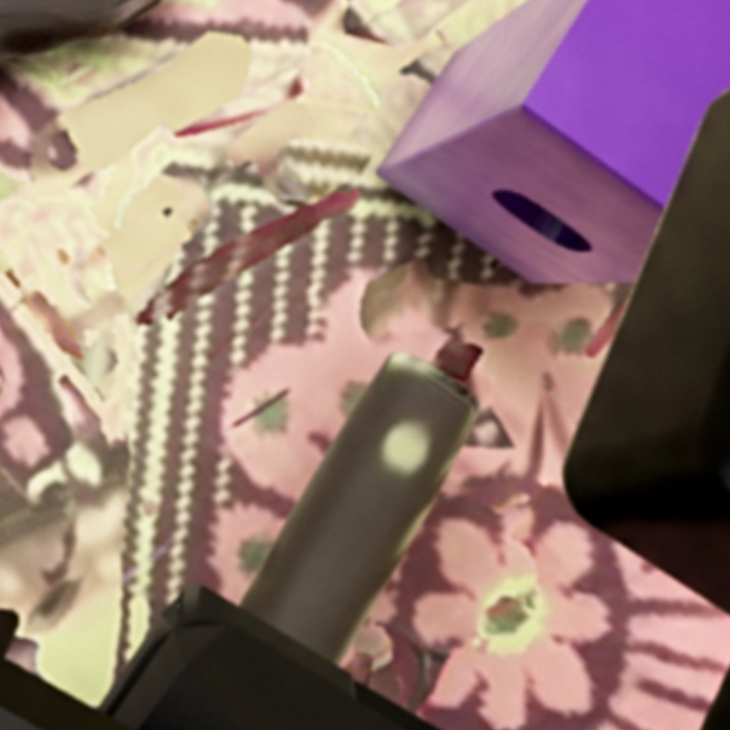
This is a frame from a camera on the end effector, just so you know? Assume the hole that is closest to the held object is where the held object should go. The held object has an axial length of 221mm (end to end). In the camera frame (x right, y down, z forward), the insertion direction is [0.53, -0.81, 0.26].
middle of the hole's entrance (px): [541, 221]
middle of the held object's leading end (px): [438, 375]
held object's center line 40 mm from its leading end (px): [316, 586]
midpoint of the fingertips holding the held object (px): [258, 672]
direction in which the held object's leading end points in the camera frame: [0.50, -0.80, 0.33]
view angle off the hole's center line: 76°
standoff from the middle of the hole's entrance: 3.33 cm
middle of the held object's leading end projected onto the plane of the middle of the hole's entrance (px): [532, 219]

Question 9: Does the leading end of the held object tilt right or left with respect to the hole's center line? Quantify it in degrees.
left, 1°
